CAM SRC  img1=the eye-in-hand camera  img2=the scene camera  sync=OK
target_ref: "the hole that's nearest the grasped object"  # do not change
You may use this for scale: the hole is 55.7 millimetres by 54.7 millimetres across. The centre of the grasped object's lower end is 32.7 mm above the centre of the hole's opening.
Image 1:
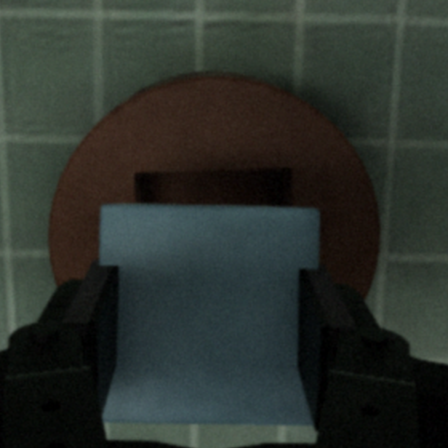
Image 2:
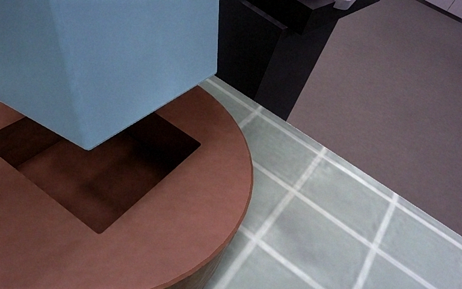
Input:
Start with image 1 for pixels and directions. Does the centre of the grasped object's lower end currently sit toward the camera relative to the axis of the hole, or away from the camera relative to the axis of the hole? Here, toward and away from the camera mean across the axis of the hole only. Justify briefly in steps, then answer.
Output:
Image 1: leading end at [206, 286], hole at [215, 244]
Image 2: leading end at [101, 79], hole at [101, 142]
Let g be the gap along the axis, d the offset away from image 1's camera, and s the offset to the right in image 1
s ≈ -3.9 mm
In image 1 it looks 12.6 mm out along the axis: 0.32 g + 0.95 d + 0.02 s = 12.6
In image 2 it looks 19.1 mm out along the axis: 0.69 g - 0.48 d + 0.55 s = 19.1
Solving: g = 32.5 mm, d = 2.4 mm
=> Away
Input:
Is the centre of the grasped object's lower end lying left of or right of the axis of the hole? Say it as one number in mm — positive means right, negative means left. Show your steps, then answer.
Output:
Leading end at [206, 286], hole at [215, 244]
Gap along the axis ≈ 32.7 mm
Pushed straight in, it lands at [204, 251]
Its miss has a component of 10.8 px left
Scale that way ≈ 2.77 px/mm
Offset = 10.8 / 2.77 = 3.9 mm
=> -3.9
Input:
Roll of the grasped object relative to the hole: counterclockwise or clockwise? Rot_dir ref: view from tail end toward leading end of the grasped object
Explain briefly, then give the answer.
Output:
Across its leading end, its midline runs from [124, 284] to [289, 287]
Matched to the hole, that would run from [124, 289] to [289, 283]
So it's rolled about 3° clockwise
=> Clockwise
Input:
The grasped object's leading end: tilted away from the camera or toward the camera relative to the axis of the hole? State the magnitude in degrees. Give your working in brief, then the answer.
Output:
If it were straight, the grasped object would be seen about 22° from end-on
It's seen about 7° from end-on
Its tail end leans 22 - 7 = 15° toward the camera, so its leading end points away from the camera
=> Away, 15°
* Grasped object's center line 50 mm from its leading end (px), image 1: [208, 313]
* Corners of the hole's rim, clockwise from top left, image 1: [133, 172], [292, 167], [292, 312], [141, 317]
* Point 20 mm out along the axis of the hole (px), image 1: [217, 263]
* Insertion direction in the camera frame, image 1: [-0.02, -0.21, 0.98]
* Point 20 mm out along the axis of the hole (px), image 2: [103, 101]
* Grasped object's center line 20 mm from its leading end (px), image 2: [89, 13]
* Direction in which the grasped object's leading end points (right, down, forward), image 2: [-0.05, 0.79, 0.61]
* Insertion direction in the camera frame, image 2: [-0.27, 0.68, 0.68]
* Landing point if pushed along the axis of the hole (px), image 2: [99, 151]
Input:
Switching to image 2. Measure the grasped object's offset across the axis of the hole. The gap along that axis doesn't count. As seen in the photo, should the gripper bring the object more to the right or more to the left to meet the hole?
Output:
It should bring it more to the right.
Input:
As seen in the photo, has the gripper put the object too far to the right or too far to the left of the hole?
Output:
It has put it too far to the left.
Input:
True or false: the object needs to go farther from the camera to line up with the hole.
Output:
True
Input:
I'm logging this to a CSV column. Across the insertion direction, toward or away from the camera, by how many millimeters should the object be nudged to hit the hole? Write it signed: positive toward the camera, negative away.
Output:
-4.5
